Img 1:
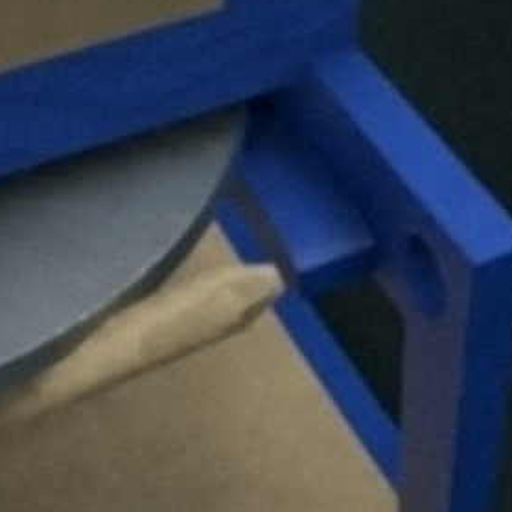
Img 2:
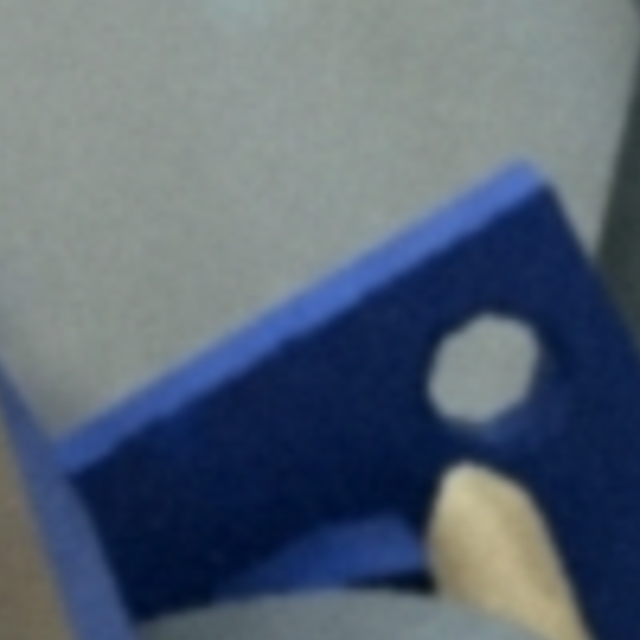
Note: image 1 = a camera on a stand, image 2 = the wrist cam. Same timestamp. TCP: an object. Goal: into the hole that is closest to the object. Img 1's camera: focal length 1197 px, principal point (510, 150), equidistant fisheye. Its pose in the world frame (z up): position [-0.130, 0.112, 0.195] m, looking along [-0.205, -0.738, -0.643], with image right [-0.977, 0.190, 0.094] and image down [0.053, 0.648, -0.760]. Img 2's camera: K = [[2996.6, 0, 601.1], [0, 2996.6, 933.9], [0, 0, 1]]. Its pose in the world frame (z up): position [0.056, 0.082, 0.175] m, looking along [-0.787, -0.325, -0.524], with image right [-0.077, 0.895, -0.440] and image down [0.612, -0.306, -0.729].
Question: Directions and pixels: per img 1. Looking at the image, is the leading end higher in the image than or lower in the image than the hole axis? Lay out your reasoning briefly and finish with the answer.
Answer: Leading end at (279, 277), hole at (421, 273)
Gap along the axis ≈ 15.9 mm
Pushed straight in, it lands at (395, 233)
Its miss has a component of 46.4 px up in the image
Scale that way ≈ 8.12 px/mm
Offset = 46.4 / 8.12 = 5.7 mm
Answer: higher

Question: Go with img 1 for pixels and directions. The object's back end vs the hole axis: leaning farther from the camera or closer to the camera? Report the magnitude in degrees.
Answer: 17° farther

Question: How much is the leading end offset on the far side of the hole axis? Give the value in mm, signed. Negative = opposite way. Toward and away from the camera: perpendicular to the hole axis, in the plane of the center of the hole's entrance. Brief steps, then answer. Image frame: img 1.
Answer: Img 1: leading end at (279, 277), hole at (421, 273)
Img 2: leading end at (466, 483), hole at (496, 383)
Let g be the gap along the axis, d the offset away from img 1's camera, and s the offset downward in img 1
s ≈ -5.7 mm
In img 1 it looks 15.9 mm out along the axis: 0.93 g + 0.37 d + 0.01 s = 15.9
In img 2 it looks -6.2 mm across the axis (right is positive): -0.76 d + 0.65 s = -6.2
Solving: g = 15.9 mm, d = 3.3 mm
Answer: 3.3

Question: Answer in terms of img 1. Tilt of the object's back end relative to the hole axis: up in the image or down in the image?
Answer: down
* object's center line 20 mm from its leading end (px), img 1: (129, 343)
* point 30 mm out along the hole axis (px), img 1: (194, 363)
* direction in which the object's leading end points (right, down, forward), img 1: [0.90, -0.40, 0.19]
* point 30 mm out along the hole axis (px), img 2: (605, 516)
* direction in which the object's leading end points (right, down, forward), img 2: [-0.25, -0.69, 0.68]
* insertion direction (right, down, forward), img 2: [-0.28, -0.46, 0.85]
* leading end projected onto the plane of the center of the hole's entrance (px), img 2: (416, 414)
